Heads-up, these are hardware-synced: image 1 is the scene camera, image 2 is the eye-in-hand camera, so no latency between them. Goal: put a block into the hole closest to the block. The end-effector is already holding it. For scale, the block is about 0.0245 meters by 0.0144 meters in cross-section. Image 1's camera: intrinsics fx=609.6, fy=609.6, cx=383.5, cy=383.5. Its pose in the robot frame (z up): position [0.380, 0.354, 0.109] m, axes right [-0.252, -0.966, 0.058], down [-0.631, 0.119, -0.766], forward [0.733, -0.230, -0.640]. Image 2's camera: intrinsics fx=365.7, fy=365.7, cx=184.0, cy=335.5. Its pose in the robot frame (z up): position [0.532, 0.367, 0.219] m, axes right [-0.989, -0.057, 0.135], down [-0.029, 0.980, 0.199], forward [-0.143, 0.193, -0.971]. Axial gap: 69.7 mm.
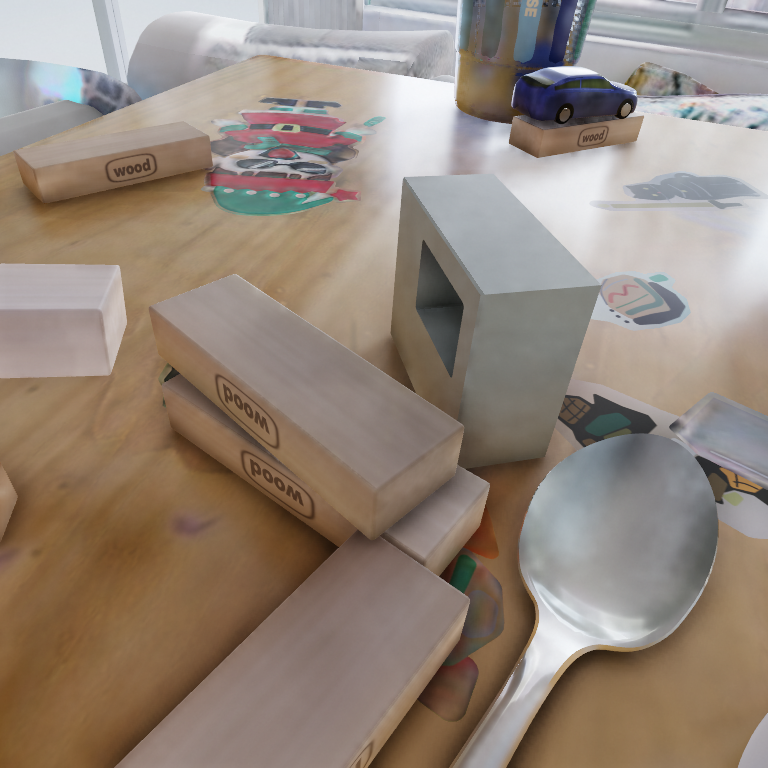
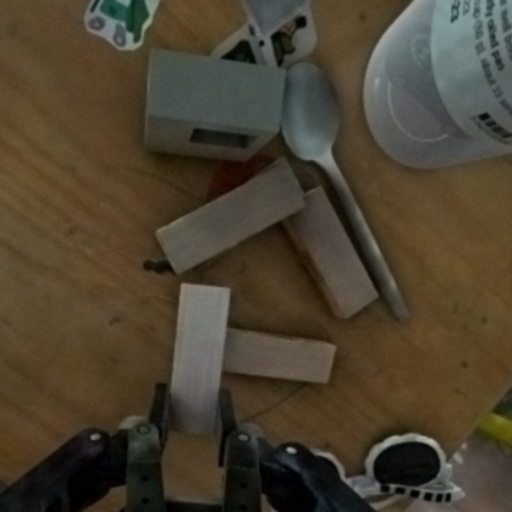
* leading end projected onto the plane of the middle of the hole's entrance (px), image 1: (434, 292)
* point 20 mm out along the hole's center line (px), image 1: (352, 313)
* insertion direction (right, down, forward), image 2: [0.07, -0.98, -0.19]
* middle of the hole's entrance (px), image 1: (436, 306)
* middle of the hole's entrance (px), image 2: (222, 139)
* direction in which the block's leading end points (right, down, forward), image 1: [0.97, -0.03, 0.23]
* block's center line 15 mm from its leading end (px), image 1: (36, 318)
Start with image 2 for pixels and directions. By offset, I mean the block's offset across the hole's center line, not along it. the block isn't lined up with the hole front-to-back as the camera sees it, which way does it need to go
back, away from the camera
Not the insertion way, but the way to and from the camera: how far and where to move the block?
3 mm farther from the camera
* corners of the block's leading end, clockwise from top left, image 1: (120, 263), (127, 323), (111, 376), (101, 309)
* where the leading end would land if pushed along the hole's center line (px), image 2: (218, 136)
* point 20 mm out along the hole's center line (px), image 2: (218, 183)
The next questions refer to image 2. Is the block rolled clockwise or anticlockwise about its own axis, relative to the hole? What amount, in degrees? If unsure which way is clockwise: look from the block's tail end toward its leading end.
anticlockwise, 9 deg
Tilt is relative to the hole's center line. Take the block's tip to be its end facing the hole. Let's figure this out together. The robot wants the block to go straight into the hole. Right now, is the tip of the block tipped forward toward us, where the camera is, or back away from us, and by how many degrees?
Back away from us, 4 degrees.
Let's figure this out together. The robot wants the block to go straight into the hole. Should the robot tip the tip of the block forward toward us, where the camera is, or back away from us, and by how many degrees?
Forward toward us, 4 degrees.
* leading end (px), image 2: (205, 285)
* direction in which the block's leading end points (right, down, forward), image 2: [0.10, -0.99, -0.12]
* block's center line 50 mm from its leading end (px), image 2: (195, 381)
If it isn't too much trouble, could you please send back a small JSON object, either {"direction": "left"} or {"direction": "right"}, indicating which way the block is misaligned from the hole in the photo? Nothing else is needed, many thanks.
{"direction": "left"}
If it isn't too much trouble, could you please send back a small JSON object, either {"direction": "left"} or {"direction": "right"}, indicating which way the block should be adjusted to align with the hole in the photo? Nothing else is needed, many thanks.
{"direction": "right"}
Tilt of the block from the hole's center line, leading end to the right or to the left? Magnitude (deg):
right, 1 deg
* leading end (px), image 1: (115, 317)
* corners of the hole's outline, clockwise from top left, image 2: (194, 127), (258, 136), (246, 149), (188, 141)
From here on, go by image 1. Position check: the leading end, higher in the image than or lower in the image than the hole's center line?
higher
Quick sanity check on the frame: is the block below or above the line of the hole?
Above
